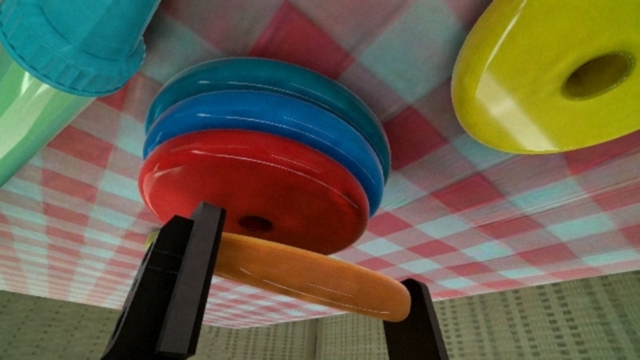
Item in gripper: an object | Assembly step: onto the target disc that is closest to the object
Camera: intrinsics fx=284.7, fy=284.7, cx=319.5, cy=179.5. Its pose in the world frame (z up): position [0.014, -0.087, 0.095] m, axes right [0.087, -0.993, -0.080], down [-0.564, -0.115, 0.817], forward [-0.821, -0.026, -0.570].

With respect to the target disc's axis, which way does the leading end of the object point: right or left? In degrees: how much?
7 degrees right
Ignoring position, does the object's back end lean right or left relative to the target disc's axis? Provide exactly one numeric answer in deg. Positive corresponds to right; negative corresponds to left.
-7
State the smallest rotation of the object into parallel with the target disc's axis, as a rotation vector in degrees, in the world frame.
[8, 14, 0]
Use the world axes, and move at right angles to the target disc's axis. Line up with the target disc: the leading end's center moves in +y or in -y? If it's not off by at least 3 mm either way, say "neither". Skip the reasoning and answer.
+y
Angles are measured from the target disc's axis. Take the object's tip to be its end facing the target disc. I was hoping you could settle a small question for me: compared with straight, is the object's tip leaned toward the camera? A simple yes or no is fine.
Yes
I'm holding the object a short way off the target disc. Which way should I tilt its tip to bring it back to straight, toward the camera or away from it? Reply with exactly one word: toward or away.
away
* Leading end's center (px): (301, 261)
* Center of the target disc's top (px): (256, 224)
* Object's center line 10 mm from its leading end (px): (294, 286)
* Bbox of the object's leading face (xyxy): [196, 228, 407, 287]
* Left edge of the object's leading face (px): (199, 233)
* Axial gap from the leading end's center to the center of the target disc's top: 14 mm
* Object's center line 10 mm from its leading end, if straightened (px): (298, 286)
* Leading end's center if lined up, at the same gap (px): (249, 255)
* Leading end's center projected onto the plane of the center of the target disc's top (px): (304, 230)
